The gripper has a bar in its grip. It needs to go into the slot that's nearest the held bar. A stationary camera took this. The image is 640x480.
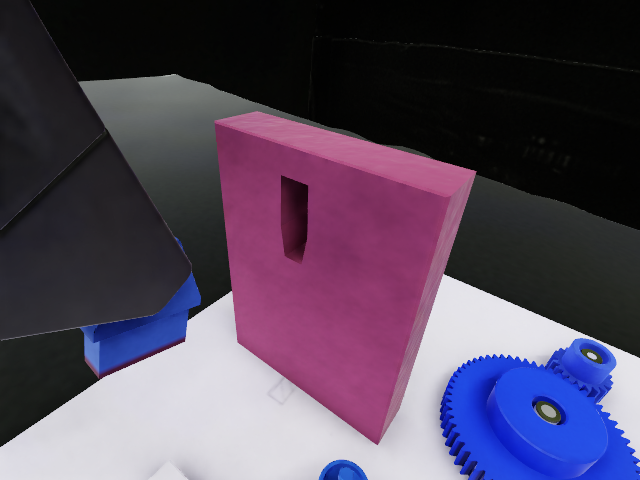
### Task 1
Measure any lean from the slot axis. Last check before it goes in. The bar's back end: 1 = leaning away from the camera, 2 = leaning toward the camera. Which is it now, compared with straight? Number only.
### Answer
2

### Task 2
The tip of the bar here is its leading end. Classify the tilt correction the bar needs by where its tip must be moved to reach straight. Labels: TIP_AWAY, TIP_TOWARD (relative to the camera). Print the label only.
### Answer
TIP_TOWARD

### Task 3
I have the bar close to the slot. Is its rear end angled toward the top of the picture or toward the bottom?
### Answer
Top

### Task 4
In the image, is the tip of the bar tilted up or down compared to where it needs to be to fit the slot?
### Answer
down

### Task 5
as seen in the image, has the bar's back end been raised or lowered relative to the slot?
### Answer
it's been raised.
